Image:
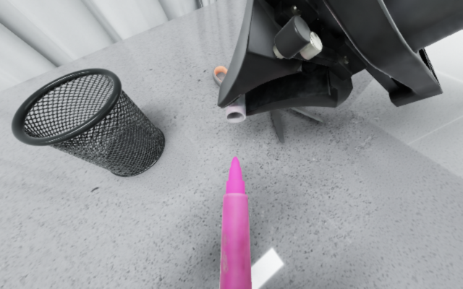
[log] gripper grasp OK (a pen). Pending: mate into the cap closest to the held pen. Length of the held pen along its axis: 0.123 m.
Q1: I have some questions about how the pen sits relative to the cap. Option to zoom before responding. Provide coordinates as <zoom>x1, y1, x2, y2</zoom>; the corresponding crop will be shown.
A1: <zoom>150, 100, 290, 240</zoom>
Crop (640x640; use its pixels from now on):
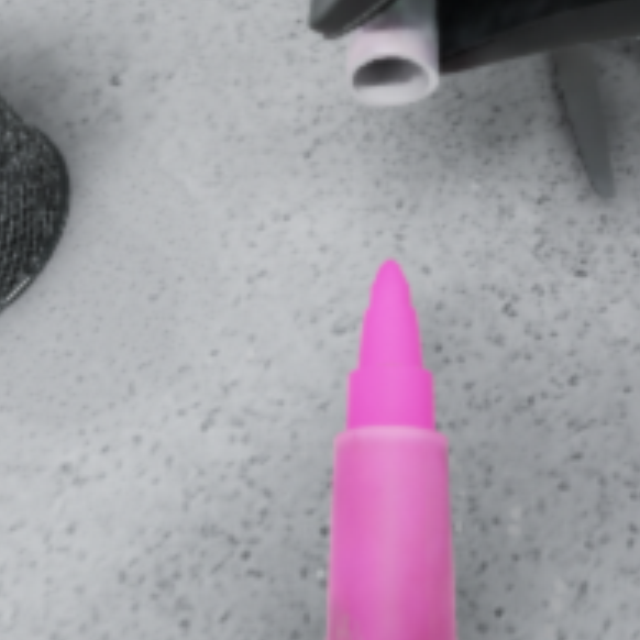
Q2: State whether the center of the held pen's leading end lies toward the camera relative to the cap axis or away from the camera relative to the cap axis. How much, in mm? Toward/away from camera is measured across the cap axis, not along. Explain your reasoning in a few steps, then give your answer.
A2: Leading end at (390, 260), cap at (391, 81)
Gap along the axis ≈ 30.0 mm
Pushed straight in, it lands at (389, 92)
Its miss has a component of 11.5 px away from the camera
Scale that way ≈ 3.6 px/mm
Offset = 11.5 / 3.6 = 3.2 mm
Answer: Away, 3.2 mm
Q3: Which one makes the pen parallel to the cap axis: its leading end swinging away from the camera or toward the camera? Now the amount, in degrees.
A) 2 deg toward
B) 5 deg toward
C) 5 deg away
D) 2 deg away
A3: A
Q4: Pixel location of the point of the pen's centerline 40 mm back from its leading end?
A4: (390, 565)
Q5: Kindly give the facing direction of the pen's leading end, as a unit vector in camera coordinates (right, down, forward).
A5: [0.01, -0.88, 0.47]
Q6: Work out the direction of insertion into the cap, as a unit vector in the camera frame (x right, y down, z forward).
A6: [0.01, -0.90, 0.44]
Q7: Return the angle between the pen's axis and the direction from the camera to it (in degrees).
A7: 66 deg
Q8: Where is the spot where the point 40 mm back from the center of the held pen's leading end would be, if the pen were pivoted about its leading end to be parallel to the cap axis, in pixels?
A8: (392, 565)
